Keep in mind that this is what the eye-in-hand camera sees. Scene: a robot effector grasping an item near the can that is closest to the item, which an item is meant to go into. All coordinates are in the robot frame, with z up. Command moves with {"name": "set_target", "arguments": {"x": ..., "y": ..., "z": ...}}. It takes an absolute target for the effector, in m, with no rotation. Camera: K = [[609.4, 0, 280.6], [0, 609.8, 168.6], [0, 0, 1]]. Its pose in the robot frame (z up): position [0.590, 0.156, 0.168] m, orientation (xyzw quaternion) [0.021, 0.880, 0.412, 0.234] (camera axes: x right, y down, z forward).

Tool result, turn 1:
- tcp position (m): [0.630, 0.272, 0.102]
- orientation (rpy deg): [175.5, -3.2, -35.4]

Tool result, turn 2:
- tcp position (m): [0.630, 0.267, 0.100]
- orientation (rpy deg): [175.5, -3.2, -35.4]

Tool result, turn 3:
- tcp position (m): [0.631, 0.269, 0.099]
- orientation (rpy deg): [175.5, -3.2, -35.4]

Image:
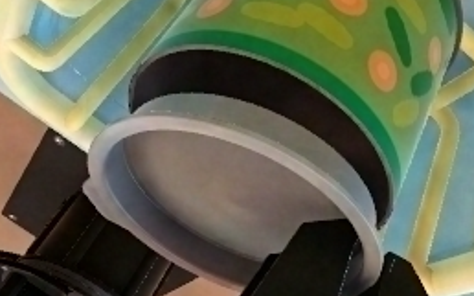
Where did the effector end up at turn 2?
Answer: [0.630, 0.267, 0.100]

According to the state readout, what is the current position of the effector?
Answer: [0.631, 0.269, 0.099]

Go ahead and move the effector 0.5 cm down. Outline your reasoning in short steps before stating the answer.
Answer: Now at [0.631, 0.269, 0.099]
Move by [0.000, 0.000, -0.005]
x: 0.631 + 0.000 = 0.631
y: 0.269 + 0.000 = 0.269
z: 0.099 - 0.005 = 0.094
So: {"name": "set_target", "arguments": {"x": 0.631, "y": 0.269, "z": 0.094}}

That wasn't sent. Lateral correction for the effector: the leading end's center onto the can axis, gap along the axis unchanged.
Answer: {"name": "set_target", "arguments": {"x": 0.630, "y": 0.265, "z": 0.099}}
